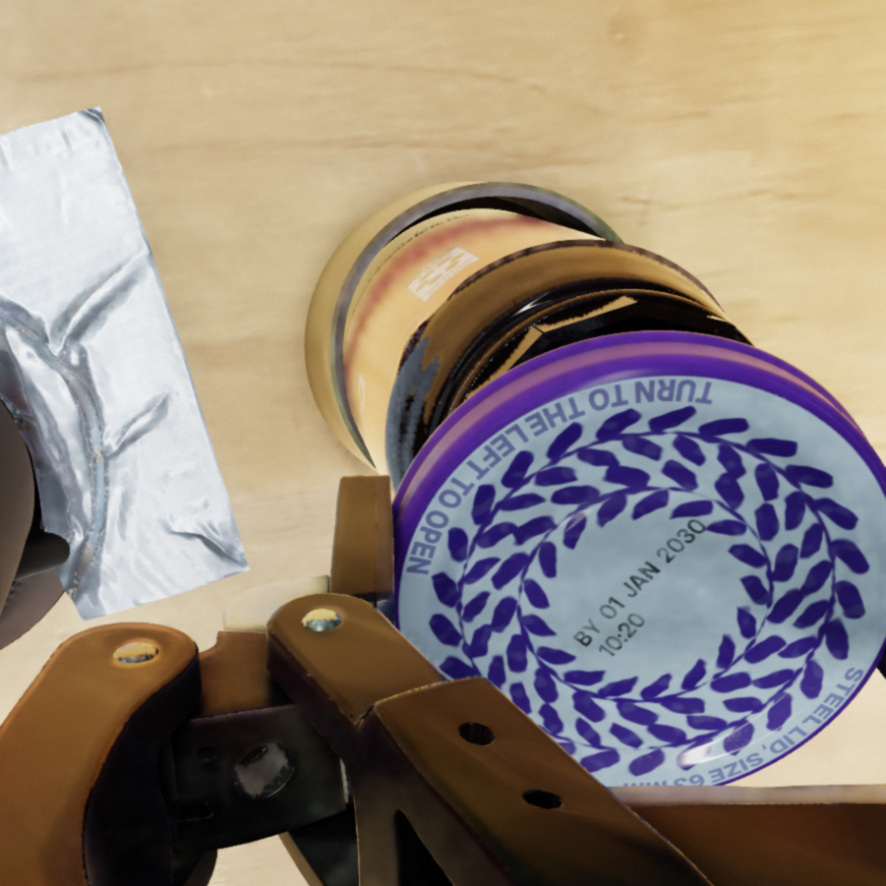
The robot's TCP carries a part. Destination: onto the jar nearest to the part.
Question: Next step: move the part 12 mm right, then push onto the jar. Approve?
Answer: Not yet. Swing the part's rear end 7° right and 10° up in the image, pivoting on its leading end. Then make that move, and guide it straight on.

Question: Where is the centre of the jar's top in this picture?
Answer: (633, 488)

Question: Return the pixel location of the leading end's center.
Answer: (632, 566)

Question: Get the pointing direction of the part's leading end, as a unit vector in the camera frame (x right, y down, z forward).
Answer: [0.00, -0.44, 0.90]

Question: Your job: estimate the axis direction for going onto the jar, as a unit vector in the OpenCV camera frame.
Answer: [-0.13, -0.26, 0.96]

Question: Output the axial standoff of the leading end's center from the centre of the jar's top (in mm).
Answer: 35

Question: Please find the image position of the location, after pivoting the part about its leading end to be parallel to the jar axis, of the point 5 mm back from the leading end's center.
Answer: (645, 580)

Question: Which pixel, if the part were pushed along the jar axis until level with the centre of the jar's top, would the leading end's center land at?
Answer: (560, 489)
